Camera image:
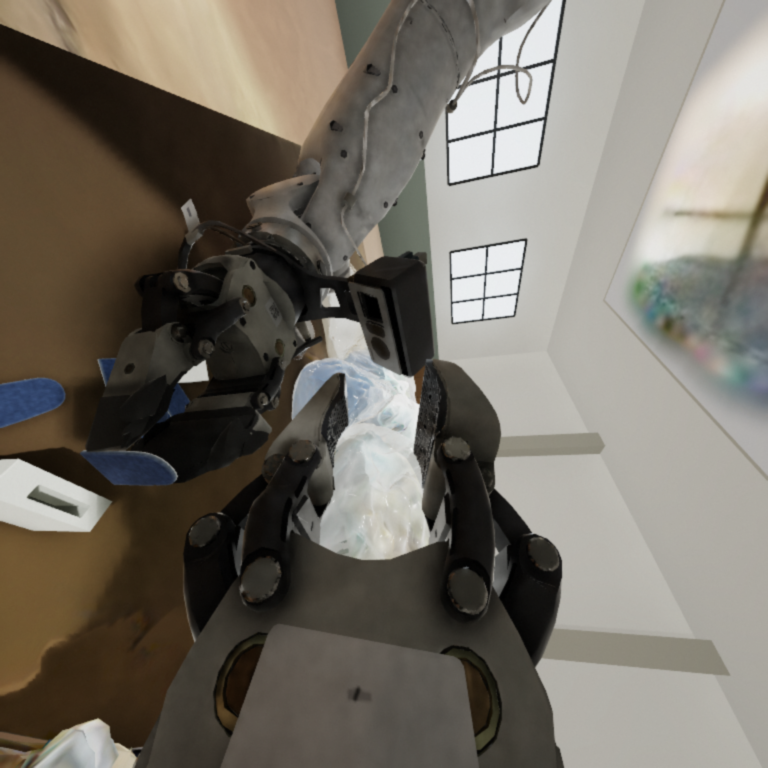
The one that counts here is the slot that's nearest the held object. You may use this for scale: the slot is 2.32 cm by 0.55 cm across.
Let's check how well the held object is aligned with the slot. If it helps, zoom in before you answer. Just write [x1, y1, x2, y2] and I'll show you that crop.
[0, 330, 250, 580]
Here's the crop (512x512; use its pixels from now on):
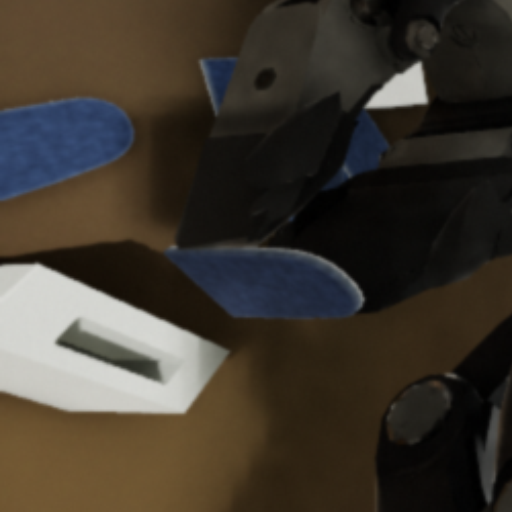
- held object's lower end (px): (202, 282)
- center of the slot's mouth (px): (124, 352)
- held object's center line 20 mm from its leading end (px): (280, 284)
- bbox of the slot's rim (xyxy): [52, 315, 185, 385]
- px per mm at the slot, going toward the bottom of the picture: 5.4
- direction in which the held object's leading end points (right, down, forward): [-0.97, 0.05, 0.22]
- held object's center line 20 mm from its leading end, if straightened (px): (284, 280)
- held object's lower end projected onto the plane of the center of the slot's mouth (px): (102, 286)
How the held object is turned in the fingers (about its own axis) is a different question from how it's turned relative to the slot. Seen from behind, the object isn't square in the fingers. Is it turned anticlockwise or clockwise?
clockwise
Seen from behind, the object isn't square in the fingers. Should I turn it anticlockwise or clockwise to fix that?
anticlockwise
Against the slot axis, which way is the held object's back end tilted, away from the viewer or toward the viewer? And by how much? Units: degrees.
1° toward
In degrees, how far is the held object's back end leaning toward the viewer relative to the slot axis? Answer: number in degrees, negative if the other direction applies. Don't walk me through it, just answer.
1
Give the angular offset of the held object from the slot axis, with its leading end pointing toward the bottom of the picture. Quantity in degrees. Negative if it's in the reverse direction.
-2
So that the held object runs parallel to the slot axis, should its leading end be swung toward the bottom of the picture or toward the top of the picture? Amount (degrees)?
2° down
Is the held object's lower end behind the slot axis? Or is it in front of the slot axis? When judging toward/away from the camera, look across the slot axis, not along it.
in front
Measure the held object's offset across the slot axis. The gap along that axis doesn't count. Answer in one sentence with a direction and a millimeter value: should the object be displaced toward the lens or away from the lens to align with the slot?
It should be displaced 7.4 mm away from the lens.
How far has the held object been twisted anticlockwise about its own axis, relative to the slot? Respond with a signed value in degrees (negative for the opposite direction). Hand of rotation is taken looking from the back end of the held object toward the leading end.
-12
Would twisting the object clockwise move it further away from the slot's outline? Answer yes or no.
Yes
